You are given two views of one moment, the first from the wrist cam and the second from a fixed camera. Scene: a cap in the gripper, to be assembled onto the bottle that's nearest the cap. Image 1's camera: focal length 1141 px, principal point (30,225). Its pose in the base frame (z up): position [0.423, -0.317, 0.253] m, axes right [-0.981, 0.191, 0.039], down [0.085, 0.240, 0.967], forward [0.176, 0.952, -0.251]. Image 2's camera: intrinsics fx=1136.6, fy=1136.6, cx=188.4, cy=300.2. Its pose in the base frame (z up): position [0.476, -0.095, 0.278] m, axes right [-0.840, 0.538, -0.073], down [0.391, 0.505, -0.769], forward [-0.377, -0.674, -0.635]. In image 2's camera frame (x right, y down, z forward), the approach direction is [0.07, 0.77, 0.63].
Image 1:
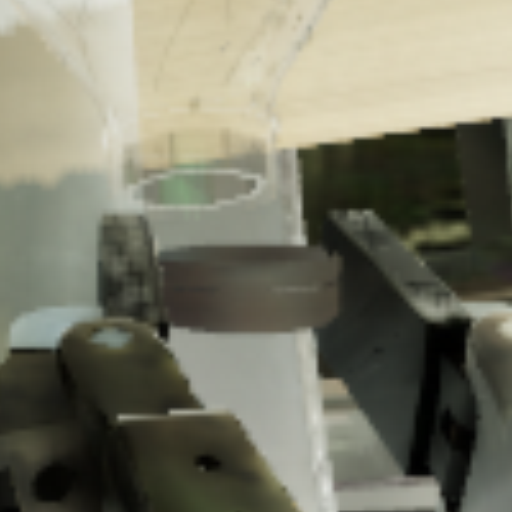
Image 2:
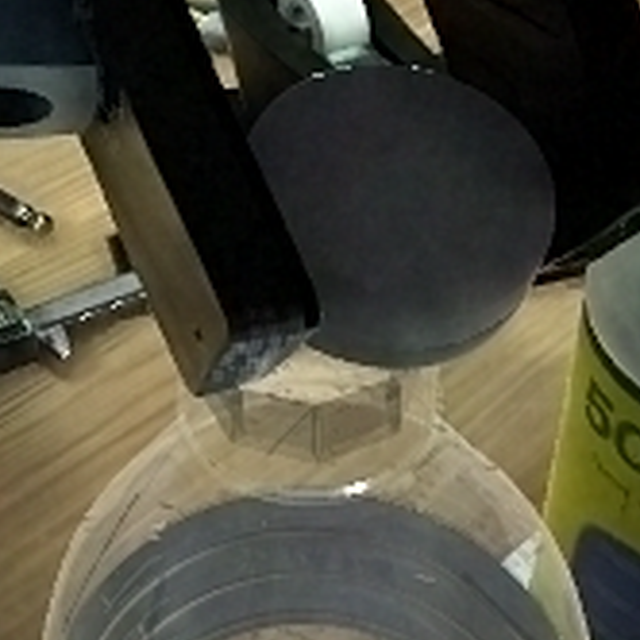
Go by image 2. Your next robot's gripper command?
Tilt the cap's tail end 9° left and 18° away from the camera, pivoting on its leading end. Shift the cap 6.2 mm left and 2.2 mm toward the camera. Then guide it straight on.
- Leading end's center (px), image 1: (243,253)
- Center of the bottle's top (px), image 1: (193,190)
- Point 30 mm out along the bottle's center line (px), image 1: (210,401)
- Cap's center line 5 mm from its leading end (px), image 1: (243,288)
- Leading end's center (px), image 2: (378,240)
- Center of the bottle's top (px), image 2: (307,334)
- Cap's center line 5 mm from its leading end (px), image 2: (389,205)
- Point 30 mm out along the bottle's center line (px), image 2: (304,35)
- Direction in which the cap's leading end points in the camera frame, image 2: [-0.04, 0.53, 0.85]
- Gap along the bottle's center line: 9.2 mm
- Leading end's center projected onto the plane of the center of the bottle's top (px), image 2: (375,319)
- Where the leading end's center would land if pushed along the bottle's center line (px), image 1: (238,190)
